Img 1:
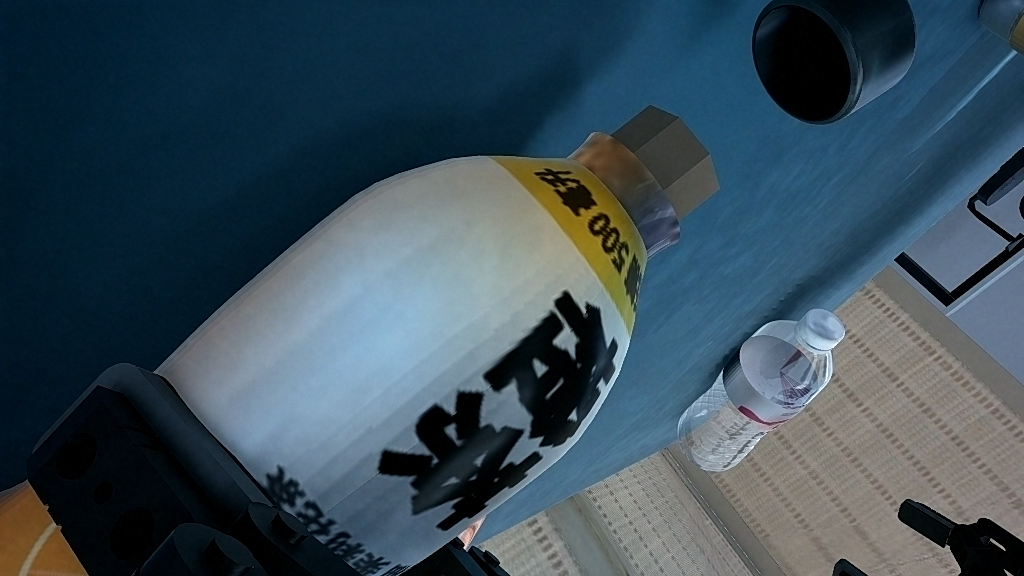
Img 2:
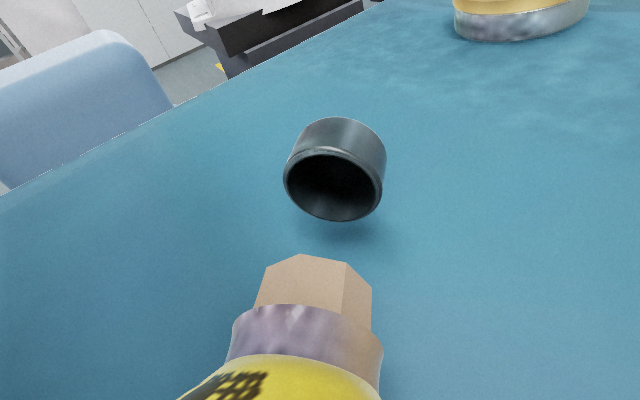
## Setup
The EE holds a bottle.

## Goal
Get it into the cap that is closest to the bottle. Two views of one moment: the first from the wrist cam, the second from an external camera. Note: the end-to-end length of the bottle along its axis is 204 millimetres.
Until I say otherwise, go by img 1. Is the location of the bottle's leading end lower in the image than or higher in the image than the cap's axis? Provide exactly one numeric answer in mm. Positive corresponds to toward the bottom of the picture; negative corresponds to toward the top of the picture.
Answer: 2
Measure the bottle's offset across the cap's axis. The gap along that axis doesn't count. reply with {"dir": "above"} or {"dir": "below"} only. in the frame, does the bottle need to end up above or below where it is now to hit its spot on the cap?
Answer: {"dir": "above"}
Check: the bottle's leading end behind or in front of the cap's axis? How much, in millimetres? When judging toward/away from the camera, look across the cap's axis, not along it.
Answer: Behind, 3 mm
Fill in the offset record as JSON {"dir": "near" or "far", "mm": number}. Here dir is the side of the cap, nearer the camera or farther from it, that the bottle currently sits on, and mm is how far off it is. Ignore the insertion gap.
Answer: {"dir": "far", "mm": 3}
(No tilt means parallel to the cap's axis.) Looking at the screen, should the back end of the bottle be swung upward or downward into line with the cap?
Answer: upward
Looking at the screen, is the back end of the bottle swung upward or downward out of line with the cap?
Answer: downward
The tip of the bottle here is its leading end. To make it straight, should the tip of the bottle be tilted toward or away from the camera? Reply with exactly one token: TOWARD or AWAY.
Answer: AWAY
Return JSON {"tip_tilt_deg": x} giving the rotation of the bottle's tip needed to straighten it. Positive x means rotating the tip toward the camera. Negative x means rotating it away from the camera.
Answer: {"tip_tilt_deg": -4}
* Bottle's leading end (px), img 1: (678, 153)
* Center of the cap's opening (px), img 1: (798, 65)
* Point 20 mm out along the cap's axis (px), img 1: (726, 110)
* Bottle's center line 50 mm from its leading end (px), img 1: (495, 297)
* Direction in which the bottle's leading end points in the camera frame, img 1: [0.78, -0.62, 0.08]
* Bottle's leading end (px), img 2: (316, 289)
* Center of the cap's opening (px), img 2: (330, 190)
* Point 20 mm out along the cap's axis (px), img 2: (314, 245)
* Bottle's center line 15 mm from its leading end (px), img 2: (304, 357)
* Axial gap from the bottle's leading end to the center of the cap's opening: 33 mm
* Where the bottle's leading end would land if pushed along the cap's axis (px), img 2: (343, 189)
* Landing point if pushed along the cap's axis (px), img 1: (795, 80)
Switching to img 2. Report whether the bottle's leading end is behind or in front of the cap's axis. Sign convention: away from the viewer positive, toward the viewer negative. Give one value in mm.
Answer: -2
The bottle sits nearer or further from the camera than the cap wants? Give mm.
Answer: Nearer, 2 mm.
